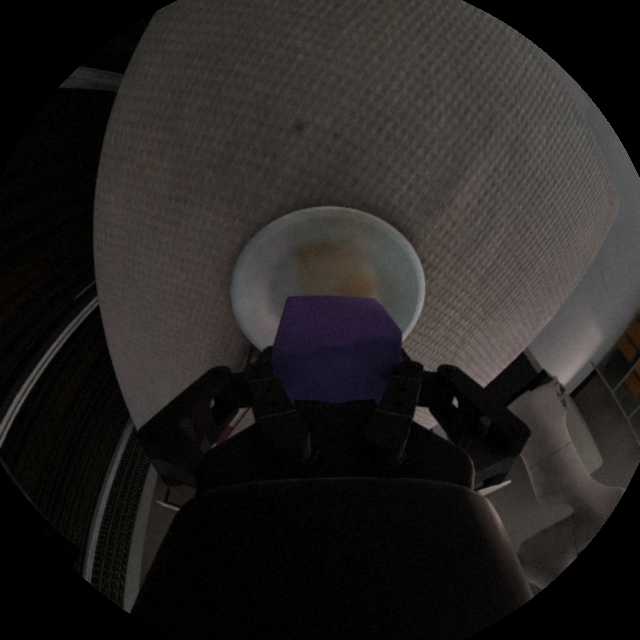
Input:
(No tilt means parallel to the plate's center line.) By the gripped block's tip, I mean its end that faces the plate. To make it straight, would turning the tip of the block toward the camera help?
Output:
Yes
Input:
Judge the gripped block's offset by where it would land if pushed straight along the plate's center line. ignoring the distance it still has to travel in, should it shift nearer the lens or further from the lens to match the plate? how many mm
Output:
nearer the lens, 5 mm
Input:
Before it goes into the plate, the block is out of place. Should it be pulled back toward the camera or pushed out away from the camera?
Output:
Pulled back
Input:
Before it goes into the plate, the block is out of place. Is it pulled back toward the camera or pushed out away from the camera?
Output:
Pushed out
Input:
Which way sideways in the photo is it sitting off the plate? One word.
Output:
right
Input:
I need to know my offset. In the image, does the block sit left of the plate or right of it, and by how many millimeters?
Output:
Right of it, 2 mm
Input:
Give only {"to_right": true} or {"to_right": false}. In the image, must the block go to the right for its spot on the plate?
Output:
{"to_right": false}
